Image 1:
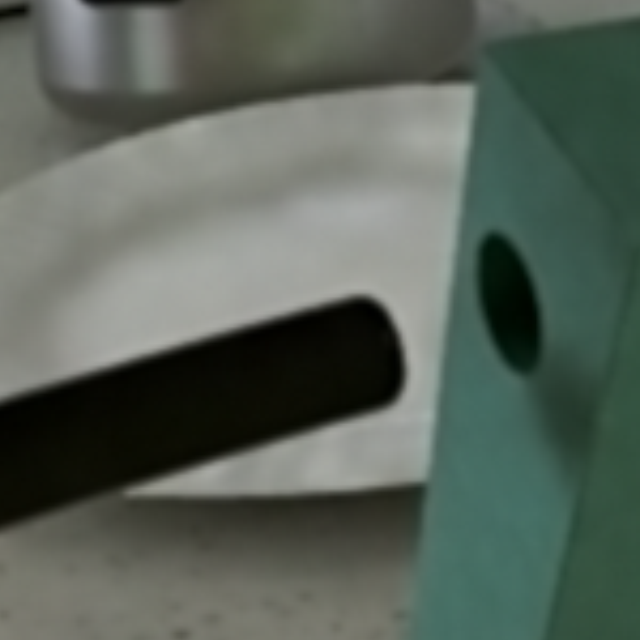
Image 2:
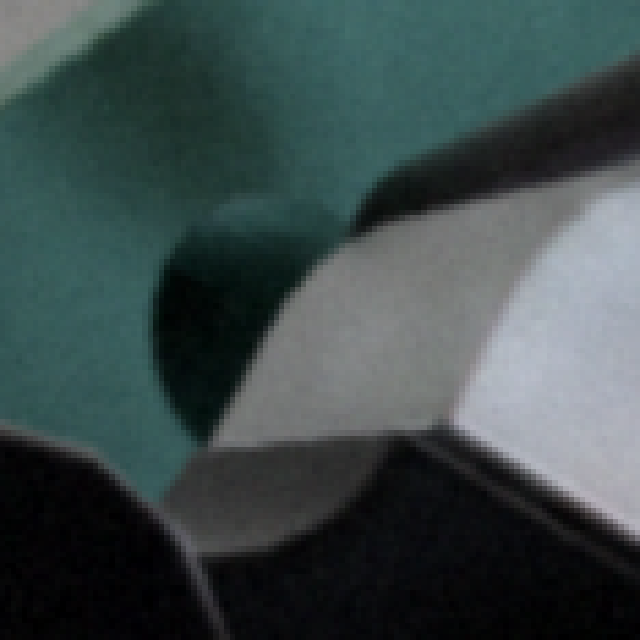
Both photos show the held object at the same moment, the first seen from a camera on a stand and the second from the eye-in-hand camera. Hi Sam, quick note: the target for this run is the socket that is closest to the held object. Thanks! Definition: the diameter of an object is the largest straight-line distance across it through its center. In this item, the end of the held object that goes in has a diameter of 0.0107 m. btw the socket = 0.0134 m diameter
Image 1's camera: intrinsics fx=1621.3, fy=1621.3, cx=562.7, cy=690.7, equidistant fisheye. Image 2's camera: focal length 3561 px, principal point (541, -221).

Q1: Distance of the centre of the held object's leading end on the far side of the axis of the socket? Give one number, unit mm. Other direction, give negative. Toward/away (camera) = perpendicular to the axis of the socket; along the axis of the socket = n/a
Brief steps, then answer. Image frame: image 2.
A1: Image 2: leading end at (432, 279), socket at (280, 336)
Image 1: leading end at (389, 346), socket at (508, 304)
Let g be the gap along the axis, d the offset away from image 2's camera, and s the offset downward in image 2
s ≈ -0.1 mm
In image 2 it looks 7.3 mm out along the axis: 0.47 g + 0.88 d = 7.3
In image 1 it looks 11.0 mm out along the axis: 0.92 g + 0.35 d + 0.16 s = 11.0
Solving: g = 11.1 mm, d = 2.4 mm
Final answer: 2.4
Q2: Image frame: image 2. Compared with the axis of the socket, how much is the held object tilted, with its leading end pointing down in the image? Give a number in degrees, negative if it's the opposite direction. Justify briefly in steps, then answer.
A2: Leading end at (432, 279)
10 mm back along its center line: (541, 235)
If it were straight, that would be at (545, 239)
The difference has a component of 5.0 px up in the image
At about 23.58 px/mm, that's 5.0 / 23.58 = 0.2 mm
Its rear end leans asin(0.2 / 10) = 1° that way, so its leading end points down in the image
Final answer: 1
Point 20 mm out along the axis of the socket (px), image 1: (298, 358)
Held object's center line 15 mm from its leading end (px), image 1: (230, 392)
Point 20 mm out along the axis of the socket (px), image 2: (489, 260)
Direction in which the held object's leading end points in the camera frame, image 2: [-0.49, 0.30, 0.82]
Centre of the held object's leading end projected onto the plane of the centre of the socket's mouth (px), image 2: (320, 320)
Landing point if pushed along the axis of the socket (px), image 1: (502, 317)
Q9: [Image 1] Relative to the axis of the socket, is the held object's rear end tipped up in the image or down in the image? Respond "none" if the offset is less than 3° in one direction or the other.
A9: none
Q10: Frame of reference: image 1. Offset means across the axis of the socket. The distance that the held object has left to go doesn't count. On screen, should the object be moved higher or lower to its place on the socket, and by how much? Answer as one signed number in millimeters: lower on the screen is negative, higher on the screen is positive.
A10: +1.0 mm
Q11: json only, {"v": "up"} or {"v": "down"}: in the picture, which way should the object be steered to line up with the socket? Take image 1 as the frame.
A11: {"v": "up"}
